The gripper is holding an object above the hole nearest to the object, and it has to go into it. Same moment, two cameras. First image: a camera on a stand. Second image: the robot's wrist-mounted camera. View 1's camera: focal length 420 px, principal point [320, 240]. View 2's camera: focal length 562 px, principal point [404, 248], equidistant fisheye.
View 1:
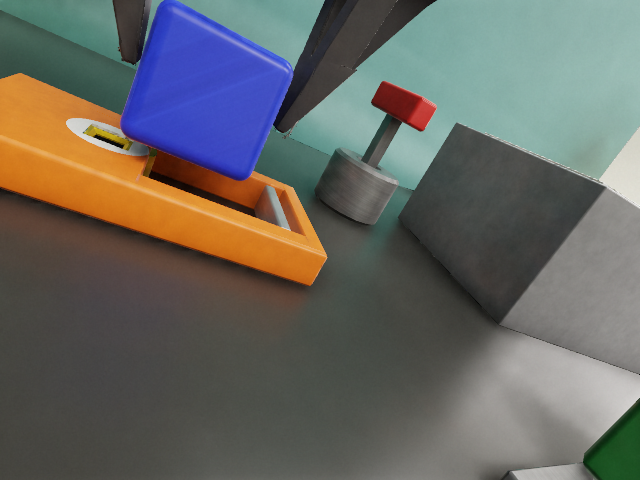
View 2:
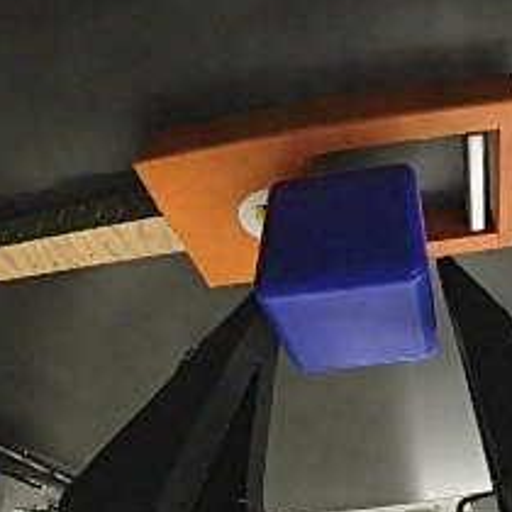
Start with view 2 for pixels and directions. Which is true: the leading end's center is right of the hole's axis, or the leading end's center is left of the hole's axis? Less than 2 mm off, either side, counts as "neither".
Left

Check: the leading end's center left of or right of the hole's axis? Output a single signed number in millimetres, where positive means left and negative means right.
17

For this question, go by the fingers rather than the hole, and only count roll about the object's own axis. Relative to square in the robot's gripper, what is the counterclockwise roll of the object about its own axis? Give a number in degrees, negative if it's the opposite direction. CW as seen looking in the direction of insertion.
-1.5

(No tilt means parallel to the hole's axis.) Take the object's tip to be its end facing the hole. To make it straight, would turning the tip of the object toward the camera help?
Yes

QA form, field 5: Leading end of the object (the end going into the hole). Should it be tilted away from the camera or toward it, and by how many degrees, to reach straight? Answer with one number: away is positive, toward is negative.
-4.4°

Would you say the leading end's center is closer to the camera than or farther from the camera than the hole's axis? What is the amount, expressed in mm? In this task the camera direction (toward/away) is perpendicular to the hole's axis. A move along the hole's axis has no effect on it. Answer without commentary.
1 mm farther

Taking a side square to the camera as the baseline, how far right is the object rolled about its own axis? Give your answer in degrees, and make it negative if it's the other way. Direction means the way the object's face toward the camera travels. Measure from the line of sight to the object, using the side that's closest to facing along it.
-11.0

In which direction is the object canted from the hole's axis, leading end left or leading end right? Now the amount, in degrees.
1.0 degrees right
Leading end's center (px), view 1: [185, 150]
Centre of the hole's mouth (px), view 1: [226, 183]
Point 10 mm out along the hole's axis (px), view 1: [237, 158]
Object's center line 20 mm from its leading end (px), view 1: [207, 95]
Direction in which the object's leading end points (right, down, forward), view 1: [-0.43, 0.86, 0.26]
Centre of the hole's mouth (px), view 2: [408, 198]
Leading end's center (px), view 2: [352, 216]
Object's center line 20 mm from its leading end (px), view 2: [352, 268]
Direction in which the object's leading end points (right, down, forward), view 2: [-0.06, -0.73, 0.68]
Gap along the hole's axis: 5 mm
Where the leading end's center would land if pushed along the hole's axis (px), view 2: [351, 203]
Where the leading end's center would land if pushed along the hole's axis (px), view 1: [180, 163]
